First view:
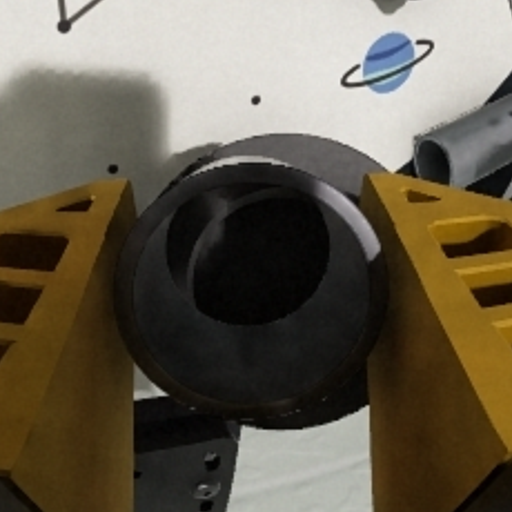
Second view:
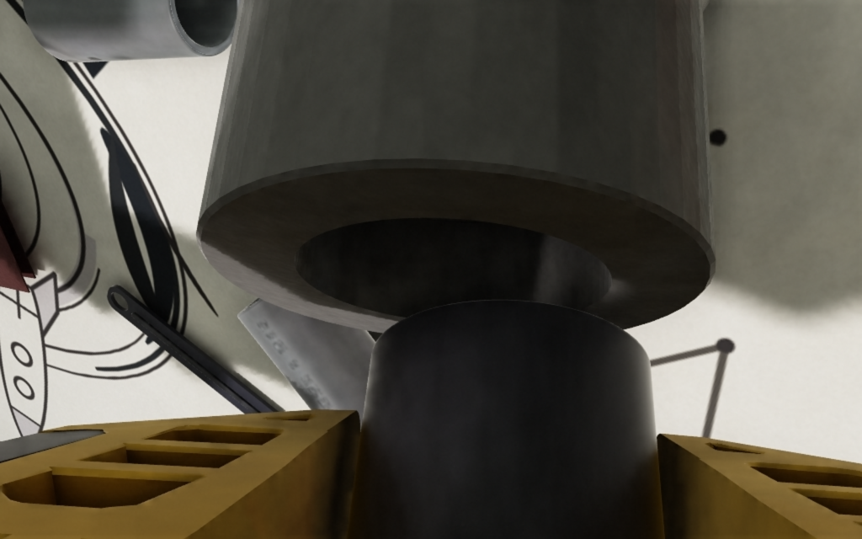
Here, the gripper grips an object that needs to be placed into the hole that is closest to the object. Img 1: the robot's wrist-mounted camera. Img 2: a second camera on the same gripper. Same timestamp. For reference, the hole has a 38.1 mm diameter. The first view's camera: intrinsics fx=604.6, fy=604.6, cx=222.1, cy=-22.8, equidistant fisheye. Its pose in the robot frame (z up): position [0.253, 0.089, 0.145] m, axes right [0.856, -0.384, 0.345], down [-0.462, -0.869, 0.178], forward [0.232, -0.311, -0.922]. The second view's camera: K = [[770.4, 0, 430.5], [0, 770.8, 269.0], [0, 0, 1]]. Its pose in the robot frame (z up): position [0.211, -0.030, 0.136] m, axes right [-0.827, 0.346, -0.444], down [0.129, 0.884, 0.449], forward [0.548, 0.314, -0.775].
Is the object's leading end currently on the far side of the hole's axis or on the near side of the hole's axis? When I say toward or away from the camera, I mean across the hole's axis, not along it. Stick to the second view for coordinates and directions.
Far side
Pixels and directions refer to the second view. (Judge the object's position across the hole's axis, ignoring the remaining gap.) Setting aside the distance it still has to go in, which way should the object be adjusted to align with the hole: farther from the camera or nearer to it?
Nearer
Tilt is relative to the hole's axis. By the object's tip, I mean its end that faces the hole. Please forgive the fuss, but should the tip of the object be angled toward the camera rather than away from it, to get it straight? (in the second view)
Yes
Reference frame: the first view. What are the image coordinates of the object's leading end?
(247, 249)
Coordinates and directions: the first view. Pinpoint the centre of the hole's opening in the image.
(286, 281)
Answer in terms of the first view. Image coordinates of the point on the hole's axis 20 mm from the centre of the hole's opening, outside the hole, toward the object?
(296, 281)
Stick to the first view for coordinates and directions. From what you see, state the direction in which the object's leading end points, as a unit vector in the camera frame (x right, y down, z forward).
[0.02, 0.27, 0.96]
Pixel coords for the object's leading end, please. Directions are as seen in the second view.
(508, 368)
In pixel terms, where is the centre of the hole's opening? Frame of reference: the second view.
(451, 280)
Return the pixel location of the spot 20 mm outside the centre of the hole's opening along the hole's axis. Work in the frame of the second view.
(440, 447)
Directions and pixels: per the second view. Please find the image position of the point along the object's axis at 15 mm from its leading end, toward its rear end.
(504, 487)
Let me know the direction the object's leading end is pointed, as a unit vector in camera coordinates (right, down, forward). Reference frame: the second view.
[0.08, -0.84, 0.54]
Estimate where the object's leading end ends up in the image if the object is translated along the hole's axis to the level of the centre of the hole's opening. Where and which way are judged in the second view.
(511, 298)
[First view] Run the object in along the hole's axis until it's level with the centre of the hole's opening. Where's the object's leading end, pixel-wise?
(247, 252)
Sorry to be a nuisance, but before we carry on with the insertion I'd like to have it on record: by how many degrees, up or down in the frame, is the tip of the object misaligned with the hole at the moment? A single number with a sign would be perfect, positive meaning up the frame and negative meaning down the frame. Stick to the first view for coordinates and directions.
+13°
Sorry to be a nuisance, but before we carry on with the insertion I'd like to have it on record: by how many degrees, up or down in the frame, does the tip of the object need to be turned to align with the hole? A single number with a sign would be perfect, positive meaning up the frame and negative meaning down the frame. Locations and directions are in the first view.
-13°
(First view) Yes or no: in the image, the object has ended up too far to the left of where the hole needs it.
Yes
